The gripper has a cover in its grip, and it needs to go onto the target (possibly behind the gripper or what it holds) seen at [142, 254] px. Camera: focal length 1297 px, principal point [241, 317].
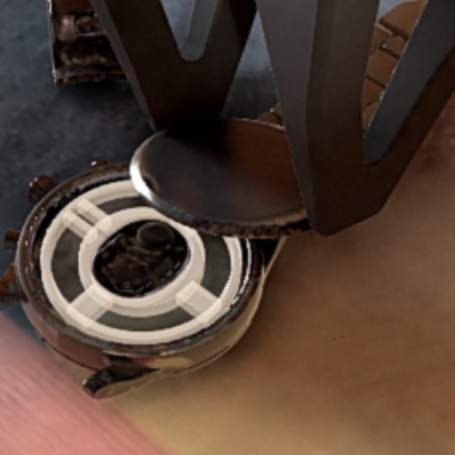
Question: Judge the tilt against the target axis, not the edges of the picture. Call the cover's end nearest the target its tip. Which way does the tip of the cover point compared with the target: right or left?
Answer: Left
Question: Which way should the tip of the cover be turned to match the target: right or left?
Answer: Right
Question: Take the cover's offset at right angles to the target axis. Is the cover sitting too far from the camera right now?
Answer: Yes
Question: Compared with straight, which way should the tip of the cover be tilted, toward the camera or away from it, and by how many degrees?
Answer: Away from the camera, 17°
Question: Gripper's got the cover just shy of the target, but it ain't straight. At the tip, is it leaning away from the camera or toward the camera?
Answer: Toward
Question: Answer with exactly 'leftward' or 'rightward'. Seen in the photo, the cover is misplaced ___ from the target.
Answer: rightward
